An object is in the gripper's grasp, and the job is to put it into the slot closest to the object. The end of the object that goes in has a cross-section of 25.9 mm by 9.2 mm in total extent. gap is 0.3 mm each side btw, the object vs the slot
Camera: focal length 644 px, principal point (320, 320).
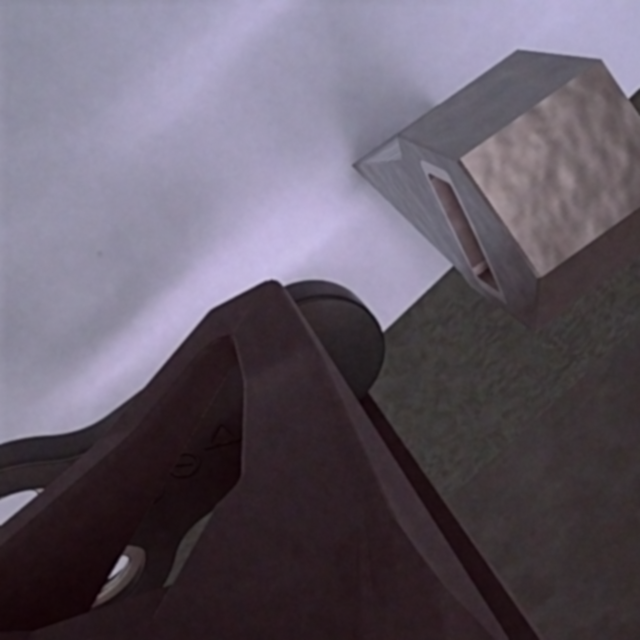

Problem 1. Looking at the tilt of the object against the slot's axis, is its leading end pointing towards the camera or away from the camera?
Towards
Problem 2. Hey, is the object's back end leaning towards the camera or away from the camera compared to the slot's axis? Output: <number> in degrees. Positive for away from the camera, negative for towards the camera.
2.9
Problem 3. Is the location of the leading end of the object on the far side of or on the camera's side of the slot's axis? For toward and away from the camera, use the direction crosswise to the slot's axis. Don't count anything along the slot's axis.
Camera's side
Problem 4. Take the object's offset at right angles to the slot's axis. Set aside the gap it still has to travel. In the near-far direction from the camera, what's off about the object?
It's too near the camera.
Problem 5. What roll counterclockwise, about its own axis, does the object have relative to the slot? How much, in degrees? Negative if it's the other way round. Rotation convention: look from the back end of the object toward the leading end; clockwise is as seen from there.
0.5
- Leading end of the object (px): (369, 309)
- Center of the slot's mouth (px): (464, 234)
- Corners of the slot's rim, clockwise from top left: (425, 171), (451, 184), (502, 294), (475, 276)
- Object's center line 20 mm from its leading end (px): (279, 375)
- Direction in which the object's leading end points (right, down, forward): [0.81, -0.59, -0.03]
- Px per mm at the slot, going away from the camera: 1.5
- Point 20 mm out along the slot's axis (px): (379, 295)
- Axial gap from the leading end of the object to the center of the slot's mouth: 0.0236 m
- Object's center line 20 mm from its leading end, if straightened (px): (278, 374)
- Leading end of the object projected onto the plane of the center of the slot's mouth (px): (475, 234)
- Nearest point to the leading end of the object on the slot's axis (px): (363, 306)
